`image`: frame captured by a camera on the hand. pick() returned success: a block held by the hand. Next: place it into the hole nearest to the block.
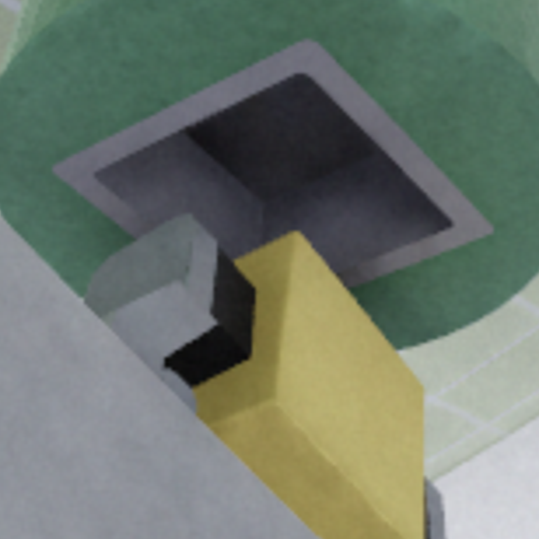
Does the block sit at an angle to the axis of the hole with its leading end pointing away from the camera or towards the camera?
Away
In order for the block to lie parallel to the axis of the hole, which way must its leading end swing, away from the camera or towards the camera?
Towards
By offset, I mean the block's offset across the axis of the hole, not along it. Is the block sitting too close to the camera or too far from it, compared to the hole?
Too far
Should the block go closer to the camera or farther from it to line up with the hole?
Closer
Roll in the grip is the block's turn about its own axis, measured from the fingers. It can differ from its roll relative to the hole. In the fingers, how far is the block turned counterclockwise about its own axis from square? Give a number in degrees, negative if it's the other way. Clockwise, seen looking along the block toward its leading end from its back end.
-1
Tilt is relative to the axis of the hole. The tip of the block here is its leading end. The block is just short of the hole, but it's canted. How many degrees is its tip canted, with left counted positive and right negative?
-3°
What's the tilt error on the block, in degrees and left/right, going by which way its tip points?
3° right
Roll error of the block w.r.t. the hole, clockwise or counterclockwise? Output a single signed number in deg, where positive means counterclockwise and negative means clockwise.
-1
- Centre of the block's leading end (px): (264, 355)
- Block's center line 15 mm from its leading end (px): (251, 428)
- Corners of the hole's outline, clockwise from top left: (89, 174), (303, 68), (457, 226), (251, 306)
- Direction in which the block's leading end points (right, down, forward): [0.13, -0.56, 0.82]
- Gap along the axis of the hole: 8.6 mm
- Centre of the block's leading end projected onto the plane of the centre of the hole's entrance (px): (269, 307)
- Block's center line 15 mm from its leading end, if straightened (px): (254, 444)
